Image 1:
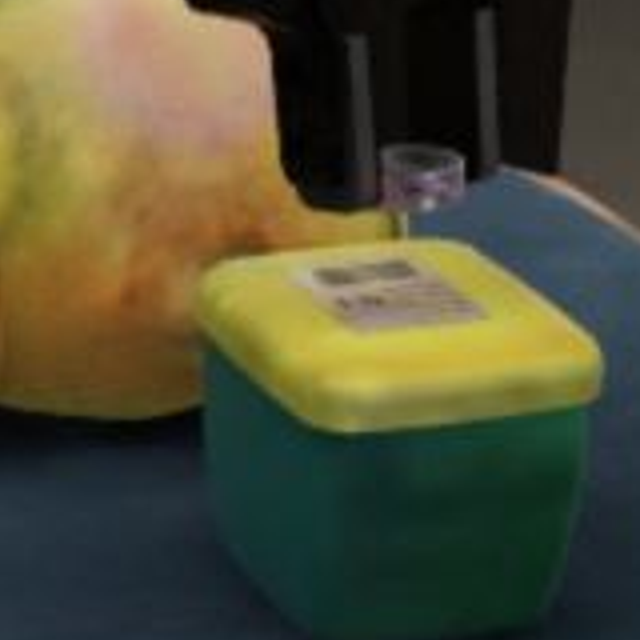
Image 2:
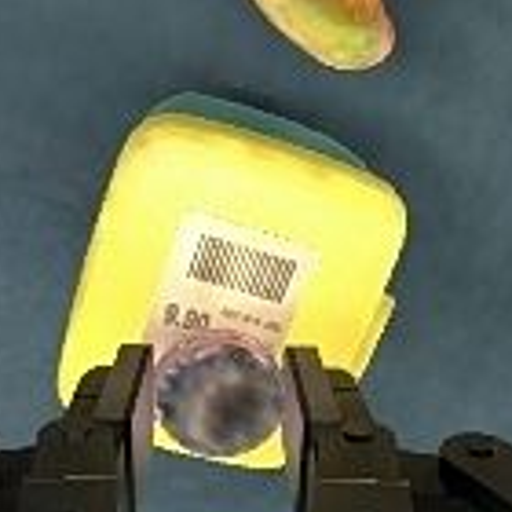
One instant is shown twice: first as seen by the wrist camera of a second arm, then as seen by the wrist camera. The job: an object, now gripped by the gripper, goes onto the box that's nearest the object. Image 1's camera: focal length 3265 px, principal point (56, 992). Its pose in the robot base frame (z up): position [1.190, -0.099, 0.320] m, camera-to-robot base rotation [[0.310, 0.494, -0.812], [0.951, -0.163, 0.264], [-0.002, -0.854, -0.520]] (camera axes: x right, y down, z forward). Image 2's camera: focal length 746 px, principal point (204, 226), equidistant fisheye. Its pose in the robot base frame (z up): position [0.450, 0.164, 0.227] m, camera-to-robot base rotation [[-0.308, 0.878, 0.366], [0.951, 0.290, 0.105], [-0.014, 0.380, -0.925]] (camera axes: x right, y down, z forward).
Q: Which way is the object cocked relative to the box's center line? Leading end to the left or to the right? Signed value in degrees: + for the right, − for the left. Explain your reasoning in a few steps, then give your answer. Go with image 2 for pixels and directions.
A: Leading end at (217, 385)
10 mm back along its center line: (217, 410)
If it were straight, that would be at (217, 413)
The difference has a component of 0.8 px to the left
At about 4.9 px/mm, that's 0.8 / 4.9 = 0.2 mm
Its rear end leans asin(0.2 / 10) = 1° that way, so its leading end points to the right
Answer: +1
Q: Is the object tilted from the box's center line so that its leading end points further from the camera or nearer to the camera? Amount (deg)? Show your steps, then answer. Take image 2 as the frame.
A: If it were straight, the object would be seen about 35° from end-on
It's seen about 30° from end-on
Its rear end leans 35 - 30 = 5° nearer to the camera, so its leading end points further from the camera
Answer: 5° further
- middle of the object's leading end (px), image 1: (399, 196)
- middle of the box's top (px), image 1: (394, 295)
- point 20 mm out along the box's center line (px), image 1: (399, 209)
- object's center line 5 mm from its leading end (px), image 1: (399, 174)
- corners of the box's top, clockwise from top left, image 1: (216, 259), (449, 233), (584, 334), (334, 364)
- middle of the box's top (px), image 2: (223, 327)
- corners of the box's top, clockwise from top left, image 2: (148, 152), (393, 230), (282, 464), (71, 408)
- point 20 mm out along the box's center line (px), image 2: (223, 372)
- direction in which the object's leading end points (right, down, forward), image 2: [0.03, -0.30, 0.95]
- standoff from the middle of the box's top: 23.3 mm
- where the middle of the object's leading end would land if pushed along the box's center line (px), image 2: (217, 331)
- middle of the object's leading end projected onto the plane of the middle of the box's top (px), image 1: (394, 298)
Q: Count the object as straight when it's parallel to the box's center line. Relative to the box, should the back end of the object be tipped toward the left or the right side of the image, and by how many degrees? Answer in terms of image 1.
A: Toward the right side, 4 degrees
